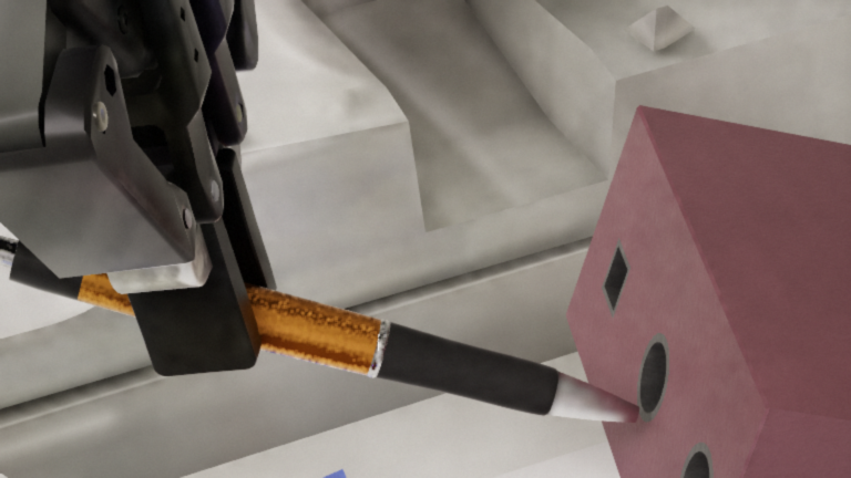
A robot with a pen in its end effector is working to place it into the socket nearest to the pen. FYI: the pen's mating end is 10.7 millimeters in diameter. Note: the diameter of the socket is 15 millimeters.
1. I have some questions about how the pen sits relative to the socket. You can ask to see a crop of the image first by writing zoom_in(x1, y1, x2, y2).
zoom_in(490, 178, 790, 478)
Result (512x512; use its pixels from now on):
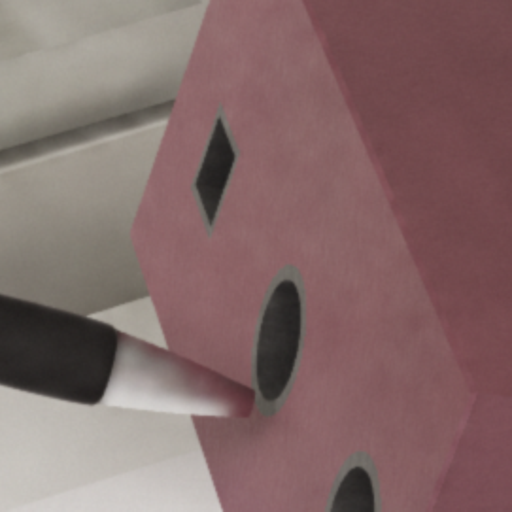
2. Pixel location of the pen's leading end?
(251, 403)
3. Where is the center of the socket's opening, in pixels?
(278, 340)
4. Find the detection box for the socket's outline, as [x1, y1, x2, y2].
[256, 279, 300, 401]
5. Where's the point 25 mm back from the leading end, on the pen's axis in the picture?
(52, 352)
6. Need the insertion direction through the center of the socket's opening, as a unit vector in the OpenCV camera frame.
[0.96, 0.16, 0.25]
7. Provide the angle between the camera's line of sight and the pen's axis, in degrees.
80°
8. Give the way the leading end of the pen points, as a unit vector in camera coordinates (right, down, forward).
[0.96, 0.25, 0.09]
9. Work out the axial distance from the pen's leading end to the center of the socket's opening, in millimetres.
3.8 mm
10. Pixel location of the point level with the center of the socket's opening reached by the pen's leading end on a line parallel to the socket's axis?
(280, 408)
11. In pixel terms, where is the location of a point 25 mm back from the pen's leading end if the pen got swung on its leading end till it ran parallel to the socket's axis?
(55, 372)
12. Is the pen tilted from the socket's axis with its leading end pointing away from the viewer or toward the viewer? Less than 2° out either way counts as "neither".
Toward
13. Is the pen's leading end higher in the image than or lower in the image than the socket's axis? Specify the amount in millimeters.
Lower, 8.1 mm
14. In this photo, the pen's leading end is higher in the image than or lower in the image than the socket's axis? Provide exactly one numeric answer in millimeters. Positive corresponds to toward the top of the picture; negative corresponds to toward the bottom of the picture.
-8.1
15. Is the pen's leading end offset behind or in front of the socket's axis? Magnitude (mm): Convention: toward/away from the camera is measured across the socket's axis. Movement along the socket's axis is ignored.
In front, 4.7 mm
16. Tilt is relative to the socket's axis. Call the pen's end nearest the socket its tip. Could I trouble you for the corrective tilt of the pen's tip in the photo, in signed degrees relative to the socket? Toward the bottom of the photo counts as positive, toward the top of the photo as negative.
-5°
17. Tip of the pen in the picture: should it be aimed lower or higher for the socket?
higher
